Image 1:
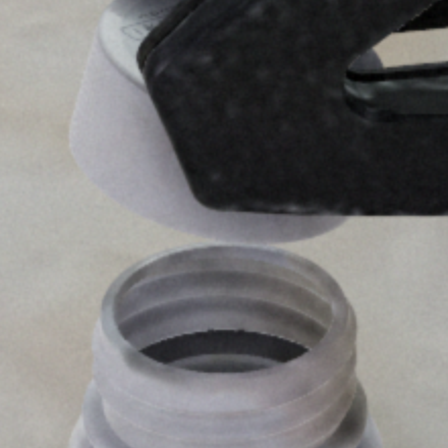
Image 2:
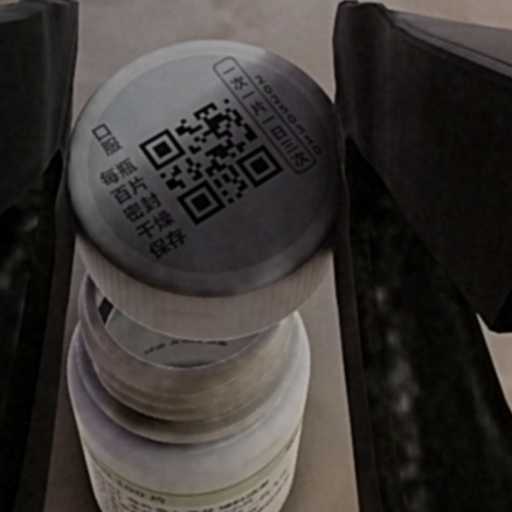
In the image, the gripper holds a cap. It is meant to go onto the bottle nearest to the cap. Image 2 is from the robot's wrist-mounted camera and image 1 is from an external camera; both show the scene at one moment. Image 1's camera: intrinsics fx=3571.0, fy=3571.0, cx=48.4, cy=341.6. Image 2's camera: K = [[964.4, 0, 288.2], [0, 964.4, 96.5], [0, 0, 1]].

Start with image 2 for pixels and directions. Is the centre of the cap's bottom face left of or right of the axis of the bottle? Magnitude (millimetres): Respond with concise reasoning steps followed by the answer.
Leading end at (210, 208), bottle at (187, 284)
Gap along the axis ≈ 13.5 mm
Pushed straight on, it lands at (211, 282)
Its miss has a component of 23.5 px right
Scale that way ≈ 9.31 px/mm
Offset = 23.5 / 9.31 = 2.5 mm
=> Right, 2.5 mm
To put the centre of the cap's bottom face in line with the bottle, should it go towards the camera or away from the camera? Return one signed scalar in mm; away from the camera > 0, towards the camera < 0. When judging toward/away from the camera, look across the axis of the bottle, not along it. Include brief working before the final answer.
Image 2: leading end at (210, 208), bottle at (187, 284)
Image 1: leading end at (216, 163), bottle at (224, 307)
Let g be the gap along the axis, d the offset away from image 2's camera, and s the offset to the right in image 2
s ≈ 2.5 mm
In image 2 it looks 7.1 mm out along the axis: 0.52 g + 0.85 d - 0.02 s = 7.1
In image 1 it looks 12.5 mm out along the axis: 0.82 g - 0.12 d + 0.56 s = 12.5
Solving: g = 13.6 mm, d = 0.1 mm
=> -0.1
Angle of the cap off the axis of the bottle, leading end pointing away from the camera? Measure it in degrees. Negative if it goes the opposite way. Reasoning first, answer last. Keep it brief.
Leading end at (210, 208)
10 mm back along its center line: (210, 163)
If it were straight, that would be at (210, 143)
The difference has a component of 18.4 px towards the camera
At about 8.72 px/mm, that's 18.4 / 8.72 = 2.1 mm
Its tail end leans asin(2.1 / 10) = 12° that way, so its leading end points away from the camera
=> 12
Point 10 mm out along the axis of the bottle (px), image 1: (224, 212)
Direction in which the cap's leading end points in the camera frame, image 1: [-0.17, 0.82, 0.54]
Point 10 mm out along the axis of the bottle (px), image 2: (185, 231)
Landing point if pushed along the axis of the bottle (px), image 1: (217, 291)
